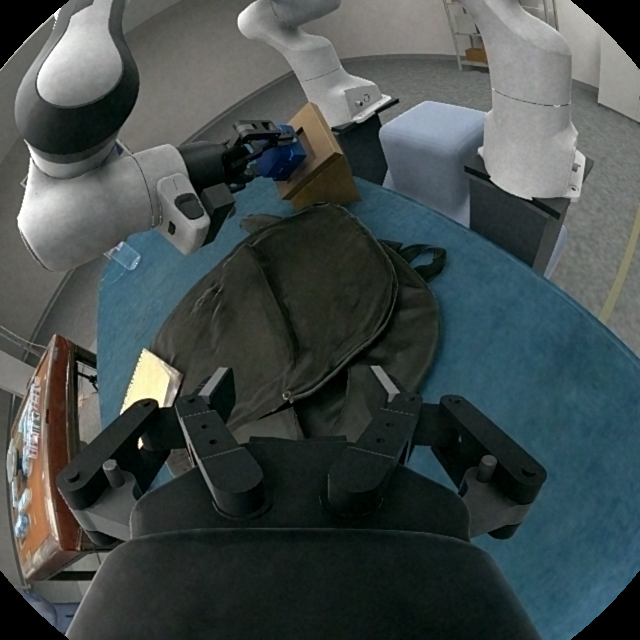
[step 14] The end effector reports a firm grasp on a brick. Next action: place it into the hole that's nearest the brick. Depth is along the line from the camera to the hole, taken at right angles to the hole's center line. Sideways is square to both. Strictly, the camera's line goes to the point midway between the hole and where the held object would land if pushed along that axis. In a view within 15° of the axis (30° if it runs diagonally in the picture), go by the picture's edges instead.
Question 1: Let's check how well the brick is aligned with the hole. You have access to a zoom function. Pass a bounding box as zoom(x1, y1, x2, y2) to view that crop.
zoom(240, 110, 360, 230)
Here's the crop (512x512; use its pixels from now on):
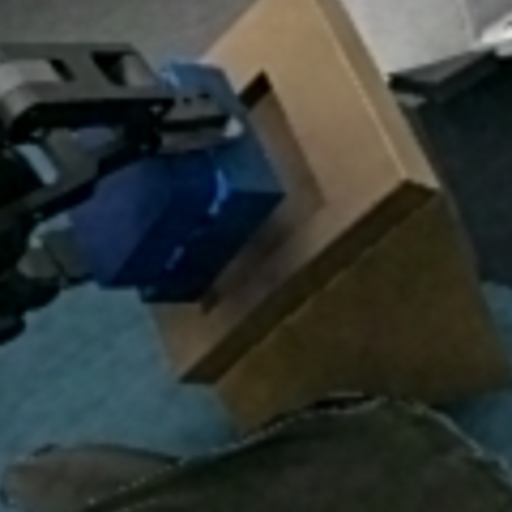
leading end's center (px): (209, 185)
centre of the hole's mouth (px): (233, 191)
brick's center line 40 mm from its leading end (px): (112, 181)
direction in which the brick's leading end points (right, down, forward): [0.74, -0.30, 0.60]
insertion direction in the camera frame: [0.67, -0.21, 0.71]
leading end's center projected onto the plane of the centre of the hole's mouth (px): (233, 191)
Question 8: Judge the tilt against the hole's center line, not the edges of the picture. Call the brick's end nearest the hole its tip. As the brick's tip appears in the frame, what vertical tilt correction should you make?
Tip tilted down
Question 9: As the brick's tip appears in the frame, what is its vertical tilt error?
Tip tilted up
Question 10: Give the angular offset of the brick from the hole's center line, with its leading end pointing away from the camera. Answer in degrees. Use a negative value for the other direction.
-3.0
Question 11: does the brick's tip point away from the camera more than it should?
no
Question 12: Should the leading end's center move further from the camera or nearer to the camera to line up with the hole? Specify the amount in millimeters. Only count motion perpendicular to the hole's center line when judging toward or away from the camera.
Hard to tell from this view: somewhere between 2.0 mm nearer and 9.0 mm further. A closer look or another angle would help.
